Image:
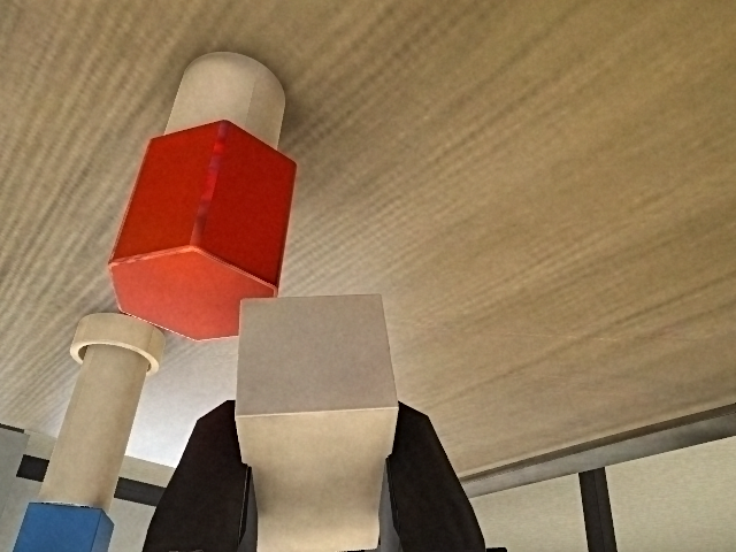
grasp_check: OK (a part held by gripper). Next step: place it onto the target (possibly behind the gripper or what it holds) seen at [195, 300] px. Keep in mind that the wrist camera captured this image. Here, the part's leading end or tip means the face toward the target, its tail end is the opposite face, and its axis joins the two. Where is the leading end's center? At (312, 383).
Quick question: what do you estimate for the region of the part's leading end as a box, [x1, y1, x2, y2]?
[240, 292, 381, 454]
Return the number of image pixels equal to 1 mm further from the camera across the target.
2.1
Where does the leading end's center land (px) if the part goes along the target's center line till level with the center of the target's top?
(318, 330)
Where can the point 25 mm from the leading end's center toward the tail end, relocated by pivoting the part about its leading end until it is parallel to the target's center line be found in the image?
(301, 487)
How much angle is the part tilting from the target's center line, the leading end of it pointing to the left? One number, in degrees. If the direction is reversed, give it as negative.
6.1
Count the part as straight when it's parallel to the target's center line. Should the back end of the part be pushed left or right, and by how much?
Left, 6.1°
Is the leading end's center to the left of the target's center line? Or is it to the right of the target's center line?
right
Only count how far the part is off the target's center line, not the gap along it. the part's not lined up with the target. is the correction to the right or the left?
to the left
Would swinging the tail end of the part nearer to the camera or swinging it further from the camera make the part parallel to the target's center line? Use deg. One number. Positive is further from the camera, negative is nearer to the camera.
13.0
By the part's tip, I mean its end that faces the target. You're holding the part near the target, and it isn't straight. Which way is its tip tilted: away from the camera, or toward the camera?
away
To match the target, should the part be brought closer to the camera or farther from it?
Closer
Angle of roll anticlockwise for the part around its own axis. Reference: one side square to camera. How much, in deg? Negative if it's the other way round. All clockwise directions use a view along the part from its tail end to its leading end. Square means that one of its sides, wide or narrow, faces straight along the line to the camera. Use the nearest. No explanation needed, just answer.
-1.3
